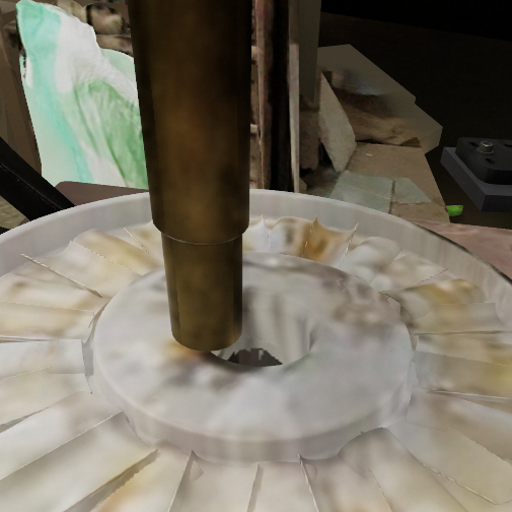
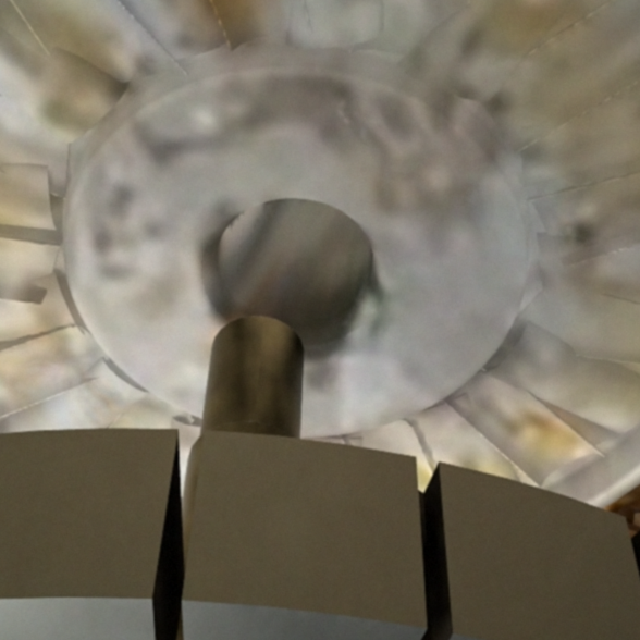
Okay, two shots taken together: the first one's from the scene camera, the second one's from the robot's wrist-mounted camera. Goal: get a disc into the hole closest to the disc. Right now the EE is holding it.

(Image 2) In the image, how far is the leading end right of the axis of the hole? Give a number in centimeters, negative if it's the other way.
-0.41
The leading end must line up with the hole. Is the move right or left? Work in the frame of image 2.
Right
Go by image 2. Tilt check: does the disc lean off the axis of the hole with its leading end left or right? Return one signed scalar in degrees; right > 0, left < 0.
-1
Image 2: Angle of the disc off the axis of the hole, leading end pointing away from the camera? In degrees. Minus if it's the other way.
0
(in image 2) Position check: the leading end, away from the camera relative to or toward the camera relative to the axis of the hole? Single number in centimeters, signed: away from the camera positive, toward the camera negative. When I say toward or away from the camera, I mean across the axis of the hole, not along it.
1.14
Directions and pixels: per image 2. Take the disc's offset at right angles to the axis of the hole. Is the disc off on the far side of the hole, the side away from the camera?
Yes
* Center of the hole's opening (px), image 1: (259, 326)
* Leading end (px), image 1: (207, 330)
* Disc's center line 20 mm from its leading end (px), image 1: (202, 231)
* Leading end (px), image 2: (258, 350)
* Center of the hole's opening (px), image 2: (294, 276)
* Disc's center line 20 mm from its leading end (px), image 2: (249, 452)
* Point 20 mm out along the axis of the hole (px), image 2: (287, 374)
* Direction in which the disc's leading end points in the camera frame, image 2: [0.03, -0.62, 0.78]
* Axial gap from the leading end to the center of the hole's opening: 0.33 cm
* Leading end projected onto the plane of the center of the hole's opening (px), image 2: (259, 335)
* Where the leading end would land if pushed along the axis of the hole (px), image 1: (208, 344)
